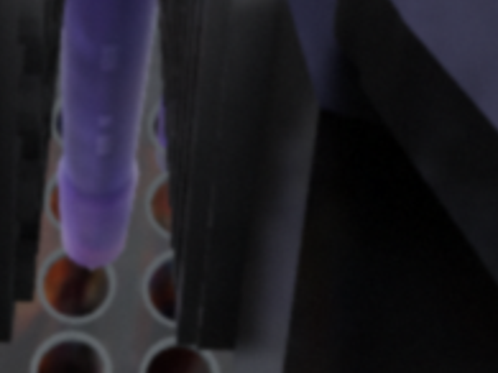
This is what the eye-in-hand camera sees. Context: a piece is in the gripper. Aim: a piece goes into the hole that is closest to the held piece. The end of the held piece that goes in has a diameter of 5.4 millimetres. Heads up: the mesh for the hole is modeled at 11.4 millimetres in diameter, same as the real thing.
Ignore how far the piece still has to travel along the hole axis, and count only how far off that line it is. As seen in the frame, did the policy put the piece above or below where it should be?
Above
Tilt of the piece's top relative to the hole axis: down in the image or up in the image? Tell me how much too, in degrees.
up, 2.2°
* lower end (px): (91, 265)
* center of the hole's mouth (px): (76, 283)
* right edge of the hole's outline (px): (110, 283)
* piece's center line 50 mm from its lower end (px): (99, 156)
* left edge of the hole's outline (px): (43, 282)
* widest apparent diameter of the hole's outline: 68 px
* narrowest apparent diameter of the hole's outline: 66 px
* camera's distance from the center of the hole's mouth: 21.1 cm
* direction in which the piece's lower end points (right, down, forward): [-0.06, 0.52, 0.85]
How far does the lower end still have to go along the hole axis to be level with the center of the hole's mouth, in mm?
Can't tell exactly from nearly end-on: probably 0 to 19 mm. A look from the side would settle it.
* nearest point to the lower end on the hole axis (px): (76, 278)
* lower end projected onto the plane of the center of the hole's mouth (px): (91, 270)
